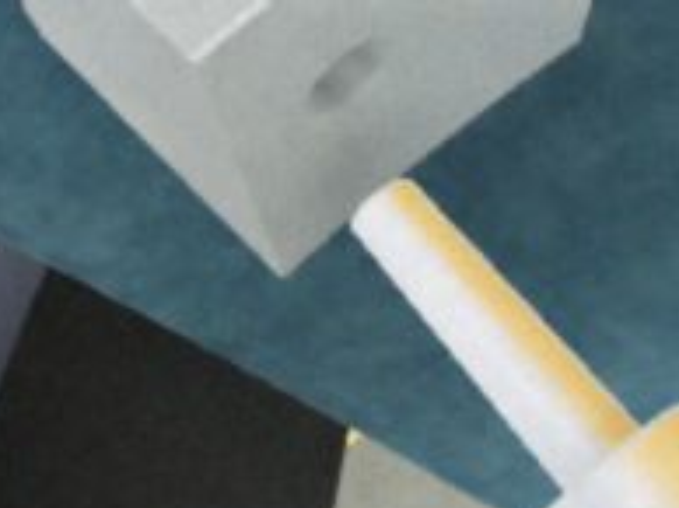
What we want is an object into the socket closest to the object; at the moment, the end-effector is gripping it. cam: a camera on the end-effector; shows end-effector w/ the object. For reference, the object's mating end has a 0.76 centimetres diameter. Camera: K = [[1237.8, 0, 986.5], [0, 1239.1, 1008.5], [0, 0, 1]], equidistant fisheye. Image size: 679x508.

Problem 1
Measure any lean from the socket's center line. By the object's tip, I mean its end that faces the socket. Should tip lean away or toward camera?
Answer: toward
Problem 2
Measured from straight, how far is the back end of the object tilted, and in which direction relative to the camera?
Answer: 3°, toward the camera
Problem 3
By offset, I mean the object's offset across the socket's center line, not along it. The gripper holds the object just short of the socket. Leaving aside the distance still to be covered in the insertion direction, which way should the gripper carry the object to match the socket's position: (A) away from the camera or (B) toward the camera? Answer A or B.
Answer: B
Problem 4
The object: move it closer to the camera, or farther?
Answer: Closer
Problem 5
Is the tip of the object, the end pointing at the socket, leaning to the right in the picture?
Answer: Yes
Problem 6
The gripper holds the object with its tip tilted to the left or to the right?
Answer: The tip is tilted to the right.
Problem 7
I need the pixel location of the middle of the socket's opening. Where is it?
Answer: [345, 76]
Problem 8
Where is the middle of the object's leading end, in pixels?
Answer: [380, 203]
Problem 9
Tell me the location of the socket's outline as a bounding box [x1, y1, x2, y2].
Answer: [303, 37, 387, 115]
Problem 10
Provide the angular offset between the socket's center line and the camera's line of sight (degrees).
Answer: 68°
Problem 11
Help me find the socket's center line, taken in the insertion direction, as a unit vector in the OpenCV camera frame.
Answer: [-0.61, -0.62, -0.50]
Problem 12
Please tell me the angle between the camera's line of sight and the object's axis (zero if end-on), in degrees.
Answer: 71°
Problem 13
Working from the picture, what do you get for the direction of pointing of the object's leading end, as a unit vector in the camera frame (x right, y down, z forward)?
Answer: [-0.58, -0.67, -0.46]
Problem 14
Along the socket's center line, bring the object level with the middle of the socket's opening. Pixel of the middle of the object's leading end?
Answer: [308, 131]
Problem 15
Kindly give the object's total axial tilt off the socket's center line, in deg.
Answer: 4°
